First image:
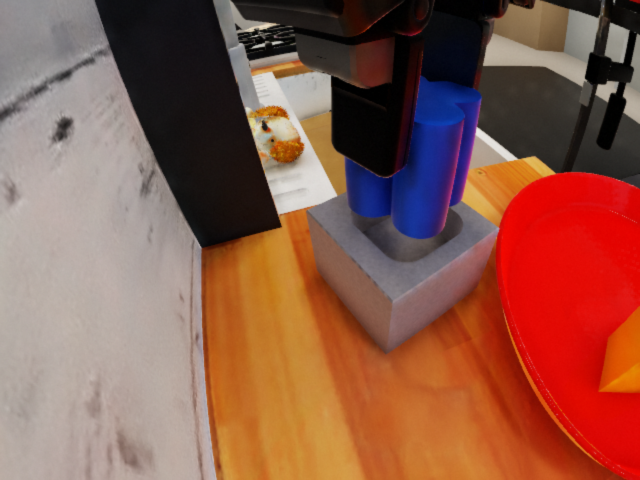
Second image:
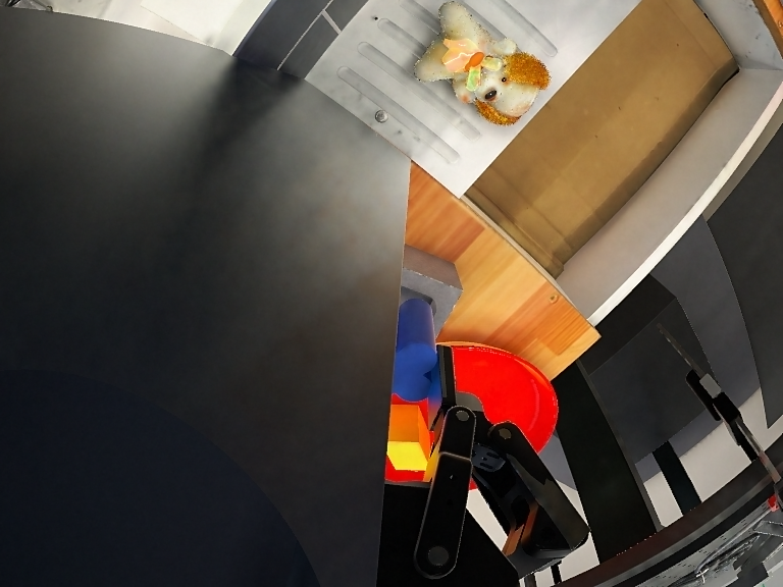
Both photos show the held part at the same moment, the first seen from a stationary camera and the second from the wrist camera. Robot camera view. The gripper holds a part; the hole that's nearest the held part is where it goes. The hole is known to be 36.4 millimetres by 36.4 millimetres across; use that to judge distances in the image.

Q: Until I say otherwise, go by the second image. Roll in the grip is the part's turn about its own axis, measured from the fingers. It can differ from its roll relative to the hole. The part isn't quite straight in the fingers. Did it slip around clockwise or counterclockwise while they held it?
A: It slipped around counterclockwise, 8 degrees.
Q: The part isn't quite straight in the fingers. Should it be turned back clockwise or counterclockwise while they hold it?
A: It should be turned back clockwise, 8 degrees.
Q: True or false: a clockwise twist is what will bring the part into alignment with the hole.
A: True
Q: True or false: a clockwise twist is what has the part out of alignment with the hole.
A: False
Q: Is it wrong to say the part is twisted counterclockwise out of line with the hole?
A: No
